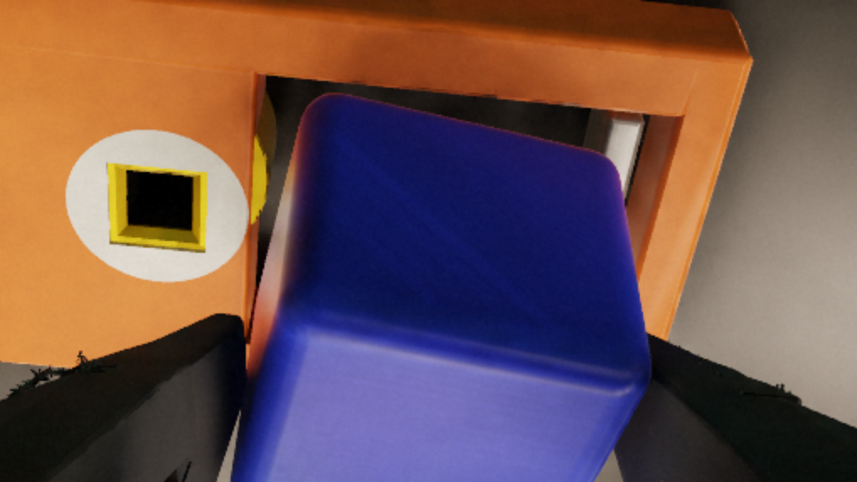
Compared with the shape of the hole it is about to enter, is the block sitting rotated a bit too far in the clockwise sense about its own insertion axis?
Yes

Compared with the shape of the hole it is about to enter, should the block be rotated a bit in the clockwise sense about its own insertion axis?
No

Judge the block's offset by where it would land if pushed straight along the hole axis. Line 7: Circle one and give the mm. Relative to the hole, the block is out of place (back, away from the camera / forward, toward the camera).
Forward, toward the camera, 4.2 mm

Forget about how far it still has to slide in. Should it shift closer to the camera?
No

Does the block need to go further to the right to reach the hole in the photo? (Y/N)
Y

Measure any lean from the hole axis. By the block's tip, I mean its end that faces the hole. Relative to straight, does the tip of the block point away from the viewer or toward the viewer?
toward

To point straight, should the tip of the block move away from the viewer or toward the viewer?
away
